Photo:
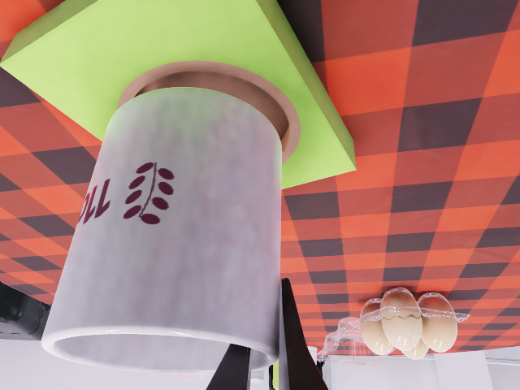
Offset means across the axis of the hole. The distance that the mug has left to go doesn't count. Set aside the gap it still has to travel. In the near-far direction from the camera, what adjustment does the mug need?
Move it farther from the camera.

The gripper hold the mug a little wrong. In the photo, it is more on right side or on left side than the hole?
Left side

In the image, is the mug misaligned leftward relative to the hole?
Yes
